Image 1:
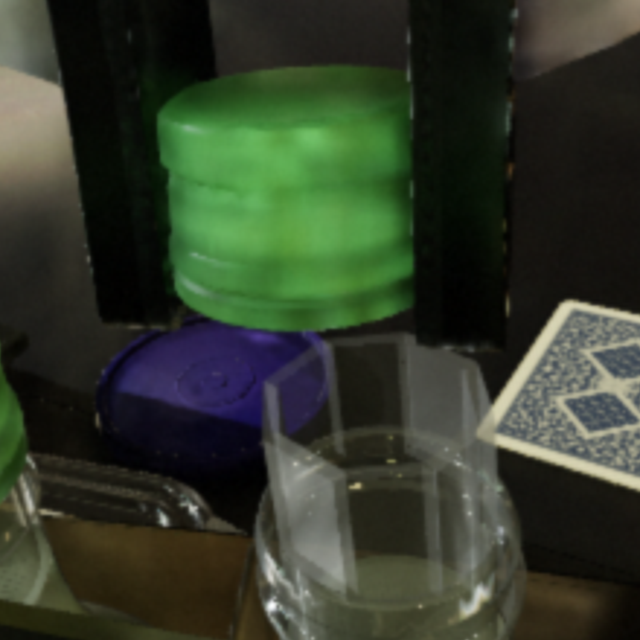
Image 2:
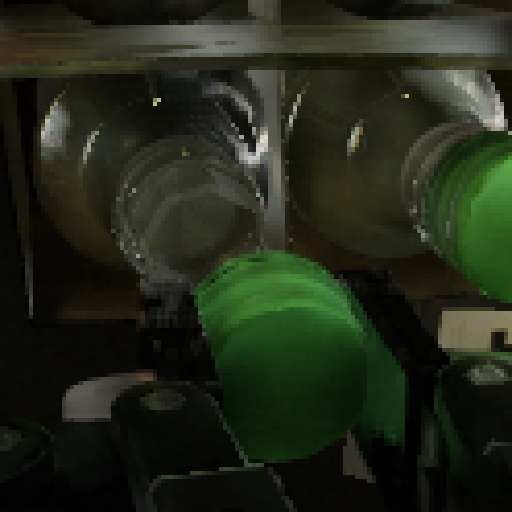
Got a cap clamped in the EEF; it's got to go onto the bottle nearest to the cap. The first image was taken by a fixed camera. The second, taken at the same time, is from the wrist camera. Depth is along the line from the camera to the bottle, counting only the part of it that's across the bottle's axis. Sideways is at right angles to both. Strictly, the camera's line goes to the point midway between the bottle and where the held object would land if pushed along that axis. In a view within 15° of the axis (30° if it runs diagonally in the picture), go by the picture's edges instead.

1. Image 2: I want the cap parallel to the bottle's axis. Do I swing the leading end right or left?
Left

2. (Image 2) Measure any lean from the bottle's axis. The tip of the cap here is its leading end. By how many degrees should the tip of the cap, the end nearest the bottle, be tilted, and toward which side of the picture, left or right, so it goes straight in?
5° to the left

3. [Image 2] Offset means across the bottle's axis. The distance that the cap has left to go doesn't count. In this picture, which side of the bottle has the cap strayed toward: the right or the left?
It has strayed toward the right.

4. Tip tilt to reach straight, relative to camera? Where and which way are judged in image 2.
8° away from the camera.

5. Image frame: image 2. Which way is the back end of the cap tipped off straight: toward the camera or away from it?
The back end is tipped away from the camera.

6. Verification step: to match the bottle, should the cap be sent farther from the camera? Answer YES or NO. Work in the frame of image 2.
NO

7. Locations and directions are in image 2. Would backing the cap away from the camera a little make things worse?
Yes

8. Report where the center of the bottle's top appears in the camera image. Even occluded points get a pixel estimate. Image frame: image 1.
(371, 399)

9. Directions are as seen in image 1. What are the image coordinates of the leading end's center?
(306, 273)

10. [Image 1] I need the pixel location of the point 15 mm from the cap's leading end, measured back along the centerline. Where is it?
(297, 118)

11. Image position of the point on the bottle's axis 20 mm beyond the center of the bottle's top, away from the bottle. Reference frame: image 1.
(352, 190)

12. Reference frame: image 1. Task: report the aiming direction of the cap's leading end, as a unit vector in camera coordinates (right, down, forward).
[0.09, 0.94, 0.34]

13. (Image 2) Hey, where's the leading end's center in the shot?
(264, 326)

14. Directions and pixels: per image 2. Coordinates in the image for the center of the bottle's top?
(207, 248)

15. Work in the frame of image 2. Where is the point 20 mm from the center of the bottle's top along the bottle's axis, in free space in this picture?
(231, 290)

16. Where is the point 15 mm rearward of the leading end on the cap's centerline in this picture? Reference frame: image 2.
(284, 379)

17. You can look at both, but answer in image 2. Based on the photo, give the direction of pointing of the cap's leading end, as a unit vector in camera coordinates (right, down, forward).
[-0.05, -0.39, 0.92]

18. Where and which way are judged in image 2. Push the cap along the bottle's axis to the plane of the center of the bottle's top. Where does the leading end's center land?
(256, 314)

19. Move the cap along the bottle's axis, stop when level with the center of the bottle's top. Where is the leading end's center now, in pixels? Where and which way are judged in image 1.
(312, 322)
